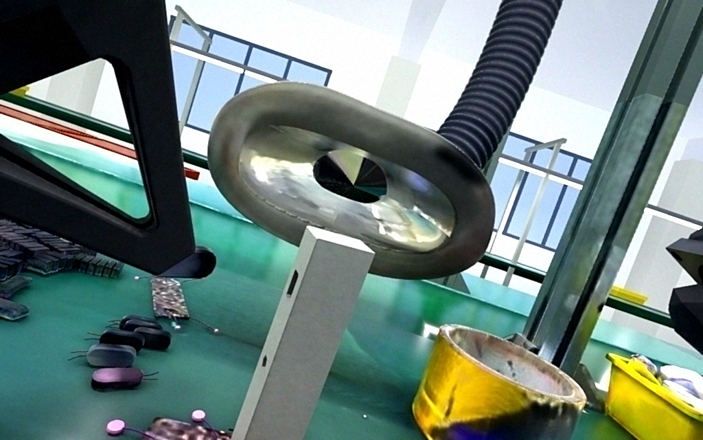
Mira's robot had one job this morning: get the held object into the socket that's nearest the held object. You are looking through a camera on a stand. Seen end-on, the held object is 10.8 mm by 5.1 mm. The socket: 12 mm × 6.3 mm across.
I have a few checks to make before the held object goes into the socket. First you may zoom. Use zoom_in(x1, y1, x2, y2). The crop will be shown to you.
zoom_in(180, 200, 350, 370)
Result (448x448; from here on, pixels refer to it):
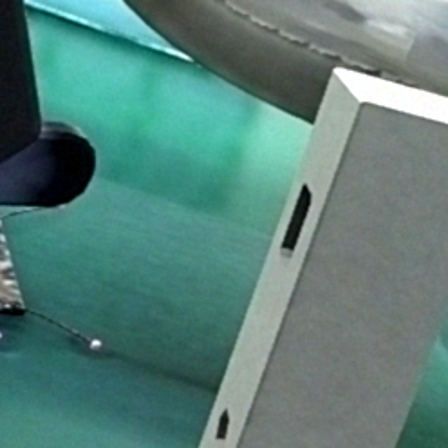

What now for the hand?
Swing the held object's rear end 8 degrees toward the top of the picture and 14 degrees to the far side, pivoting on its leading end. Shift the held object 2.2 mm toward the bottom of the picture and 2.5 mm to the near side. Then slide it straight in.

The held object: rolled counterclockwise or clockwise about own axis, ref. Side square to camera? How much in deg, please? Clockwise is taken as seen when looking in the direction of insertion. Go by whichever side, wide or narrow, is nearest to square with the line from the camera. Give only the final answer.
Clockwise, 23 degrees
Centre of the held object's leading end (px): (90, 167)
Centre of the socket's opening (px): (295, 225)
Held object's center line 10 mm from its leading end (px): (13, 161)
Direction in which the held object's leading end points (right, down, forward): [0.75, 0.14, 0.64]
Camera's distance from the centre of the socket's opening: 14.1 cm
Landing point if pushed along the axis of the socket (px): (293, 209)
